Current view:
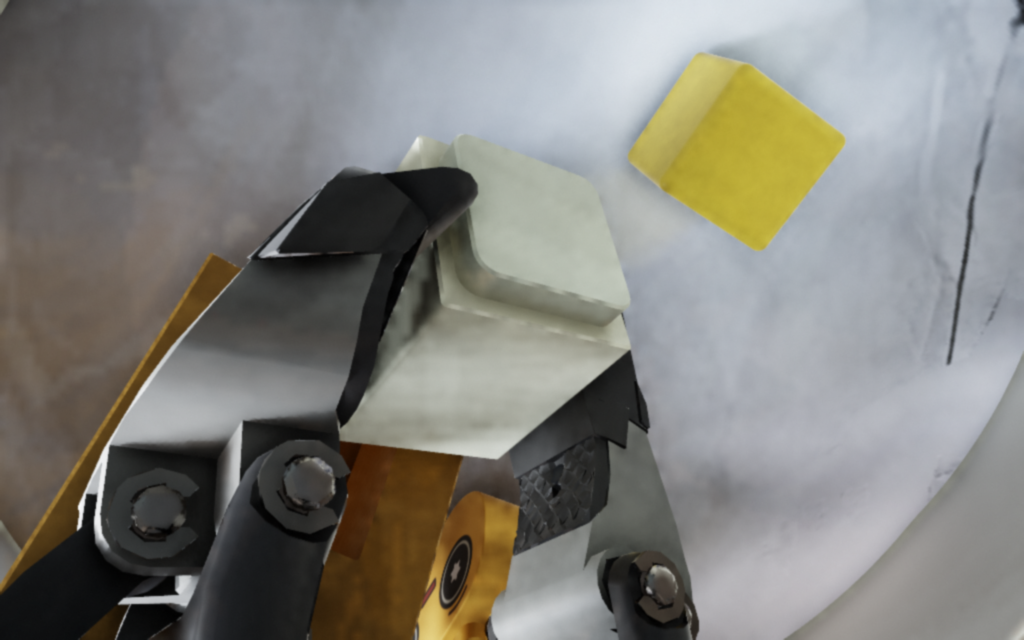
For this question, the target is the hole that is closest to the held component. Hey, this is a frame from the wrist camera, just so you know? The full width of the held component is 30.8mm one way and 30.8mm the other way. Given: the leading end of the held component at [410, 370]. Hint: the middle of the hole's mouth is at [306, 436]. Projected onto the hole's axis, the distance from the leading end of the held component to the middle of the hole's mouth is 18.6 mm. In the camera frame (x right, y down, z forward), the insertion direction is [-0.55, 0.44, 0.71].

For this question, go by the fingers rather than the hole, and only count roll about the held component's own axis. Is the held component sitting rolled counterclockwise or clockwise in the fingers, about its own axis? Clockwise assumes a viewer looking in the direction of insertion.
counterclockwise
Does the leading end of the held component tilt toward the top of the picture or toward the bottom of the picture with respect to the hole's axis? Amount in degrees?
down, 8°
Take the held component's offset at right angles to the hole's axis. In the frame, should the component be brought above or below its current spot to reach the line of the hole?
Below
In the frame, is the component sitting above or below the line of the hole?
Above
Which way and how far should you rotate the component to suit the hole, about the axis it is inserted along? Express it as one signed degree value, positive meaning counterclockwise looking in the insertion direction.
-20°
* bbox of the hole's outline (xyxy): [172, 320, 413, 561]
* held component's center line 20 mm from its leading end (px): [468, 305]
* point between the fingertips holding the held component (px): [468, 260]
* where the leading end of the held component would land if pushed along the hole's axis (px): [366, 408]
